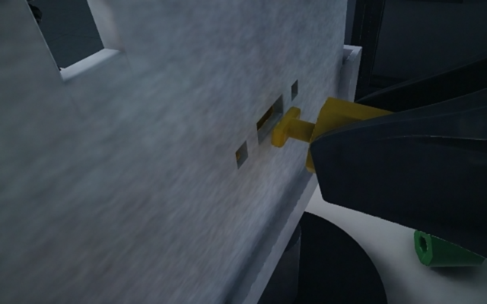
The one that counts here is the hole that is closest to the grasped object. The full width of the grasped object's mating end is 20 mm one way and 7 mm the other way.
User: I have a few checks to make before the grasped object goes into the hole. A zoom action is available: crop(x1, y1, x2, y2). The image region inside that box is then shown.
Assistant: crop(230, 70, 330, 170)
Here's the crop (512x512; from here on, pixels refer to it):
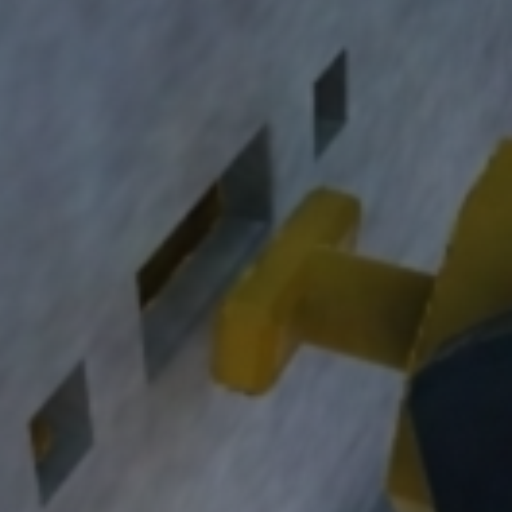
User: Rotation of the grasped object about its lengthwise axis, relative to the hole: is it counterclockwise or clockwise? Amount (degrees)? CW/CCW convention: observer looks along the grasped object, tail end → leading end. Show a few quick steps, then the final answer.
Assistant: Across its leading end, its midline runs from (253, 321) to (265, 236)
Matched to the hole, that would run from (255, 318) to (263, 238)
So it's rolled about 6° clockwise
=> clockwise, 6 degrees
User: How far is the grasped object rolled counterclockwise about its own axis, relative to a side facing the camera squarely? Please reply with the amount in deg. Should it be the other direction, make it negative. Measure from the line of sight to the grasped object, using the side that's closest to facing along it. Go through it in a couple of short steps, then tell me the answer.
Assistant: Across its leading end, its midline runs from (253, 321) to (265, 236)
Square to the camera, that would run from (245, 327) to (273, 231)
So it's rolled about 31° counterclockwise
=> 31
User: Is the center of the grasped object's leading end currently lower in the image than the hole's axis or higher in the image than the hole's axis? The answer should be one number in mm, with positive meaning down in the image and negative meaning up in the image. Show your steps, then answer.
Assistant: Leading end at (259, 279), hole at (212, 249)
Gap along the axis ≈ 4.9 mm
Pushed straight in, it lands at (196, 266)
Its miss has a component of 20.4 px down in the image
Scale that way ≈ 13.89 px/mm
Offset = 20.4 / 13.89 = 1.5 mm
=> 1.5
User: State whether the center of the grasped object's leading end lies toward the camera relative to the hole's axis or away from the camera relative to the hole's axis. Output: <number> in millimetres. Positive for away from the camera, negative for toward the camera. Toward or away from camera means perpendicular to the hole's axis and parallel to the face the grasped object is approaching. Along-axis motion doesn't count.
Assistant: -2.3
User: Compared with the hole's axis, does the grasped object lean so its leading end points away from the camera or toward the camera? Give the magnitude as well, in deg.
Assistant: toward, 7 degrees
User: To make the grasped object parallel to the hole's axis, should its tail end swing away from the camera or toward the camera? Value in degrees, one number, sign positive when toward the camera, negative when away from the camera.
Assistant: 7
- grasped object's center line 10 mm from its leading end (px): (396, 317)
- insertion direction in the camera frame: [-0.87, -0.22, 0.43]
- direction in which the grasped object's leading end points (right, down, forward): [-0.90, -0.29, 0.32]
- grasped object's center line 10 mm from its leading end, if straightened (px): (395, 306)
